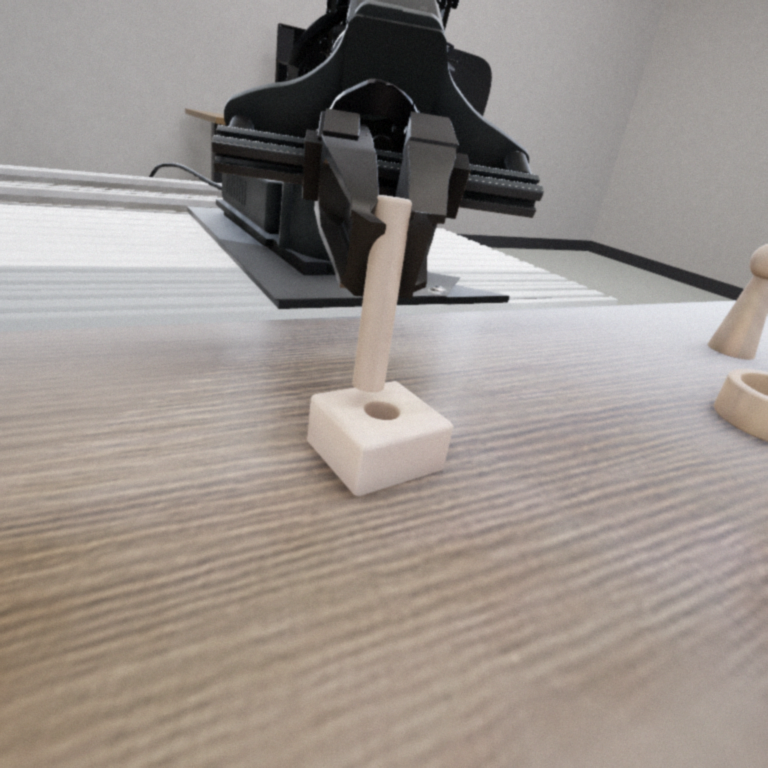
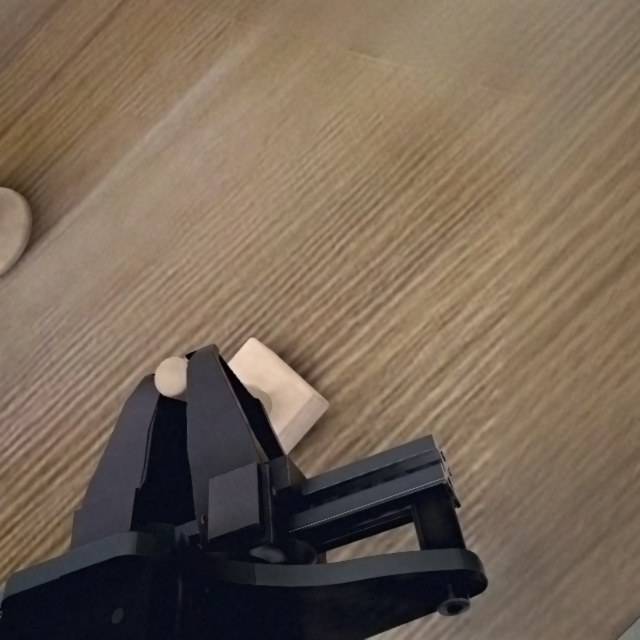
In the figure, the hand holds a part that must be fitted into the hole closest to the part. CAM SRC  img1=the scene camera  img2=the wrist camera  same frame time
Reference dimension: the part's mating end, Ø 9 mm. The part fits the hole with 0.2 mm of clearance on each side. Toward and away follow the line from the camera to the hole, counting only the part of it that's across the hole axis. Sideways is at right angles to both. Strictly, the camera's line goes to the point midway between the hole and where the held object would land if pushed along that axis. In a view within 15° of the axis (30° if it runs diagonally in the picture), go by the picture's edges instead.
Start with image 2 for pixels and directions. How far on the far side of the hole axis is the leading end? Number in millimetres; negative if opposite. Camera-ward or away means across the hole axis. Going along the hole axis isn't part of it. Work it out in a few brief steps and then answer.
Image 2: leading end at (257, 405), hole at (248, 400)
Image 1: leading end at (368, 385), hole at (382, 409)
Let g be the gap along the axis, d the offset away from image 2's camera, and s the offset downward in image 2
s ≈ -0.1 mm
In image 2 it looks -3.2 mm out along the axis: 0.47 g + 0.88 d = -3.2
In image 1 it looks 5.8 mm out along the axis: 0.88 g - 0.29 d + 0.38 s = 5.8
Solving: g = 4.6 mm, d = -6.1 mm
Answer: -6.1
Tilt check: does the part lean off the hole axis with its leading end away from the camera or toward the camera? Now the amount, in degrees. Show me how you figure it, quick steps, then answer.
Leading end at (257, 405)
30 mm back along its center line: (209, 388)
If it were straight, that would be at (208, 379)
The difference has a component of 5.3 px toward the camera
At about 3.47 px/mm, that's 5.3 / 3.47 = 1.5 mm
Its tail end leans asin(1.5 / 30) = 3° that way, so its leading end points away from the camera
Answer: Away, 3°
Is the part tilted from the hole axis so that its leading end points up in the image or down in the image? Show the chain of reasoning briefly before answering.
Leading end at (257, 405)
30 mm back along its center line: (209, 388)
If it were straight, that would be at (208, 379)
The difference has a component of 7.8 px down in the image
At about 4.11 px/mm, that's 7.8 / 4.11 = 1.9 mm
Its tail end leans asin(1.9 / 30) = 4° that way, so its leading end points up in the image
Answer: Up
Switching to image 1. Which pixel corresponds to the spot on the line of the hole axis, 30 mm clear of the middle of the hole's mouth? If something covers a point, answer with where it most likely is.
(399, 305)
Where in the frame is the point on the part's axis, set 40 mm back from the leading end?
(390, 239)
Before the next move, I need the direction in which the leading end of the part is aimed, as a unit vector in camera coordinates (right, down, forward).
[-0.15, 0.92, 0.36]
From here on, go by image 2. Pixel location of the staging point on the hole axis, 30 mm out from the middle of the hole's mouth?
(199, 374)
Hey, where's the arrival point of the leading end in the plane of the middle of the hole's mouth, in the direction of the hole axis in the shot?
(264, 409)
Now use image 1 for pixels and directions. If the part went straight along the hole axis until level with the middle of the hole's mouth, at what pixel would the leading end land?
(366, 400)
